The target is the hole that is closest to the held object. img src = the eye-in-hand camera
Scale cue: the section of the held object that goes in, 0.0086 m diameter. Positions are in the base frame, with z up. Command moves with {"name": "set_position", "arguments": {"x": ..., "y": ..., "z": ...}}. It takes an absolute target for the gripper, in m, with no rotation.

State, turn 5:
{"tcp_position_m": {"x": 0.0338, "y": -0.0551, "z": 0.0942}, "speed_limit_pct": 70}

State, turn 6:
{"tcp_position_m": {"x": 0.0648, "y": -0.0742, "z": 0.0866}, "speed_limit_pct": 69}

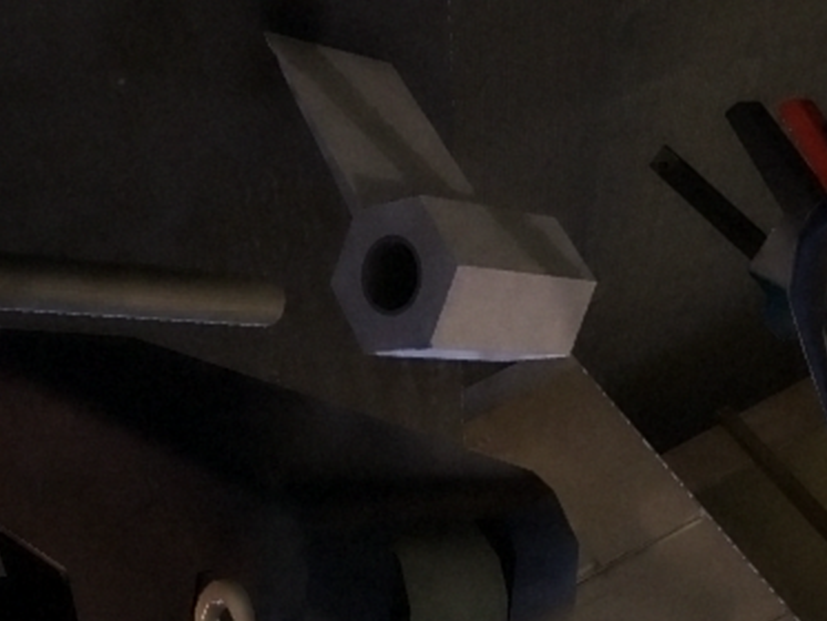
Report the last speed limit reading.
69%
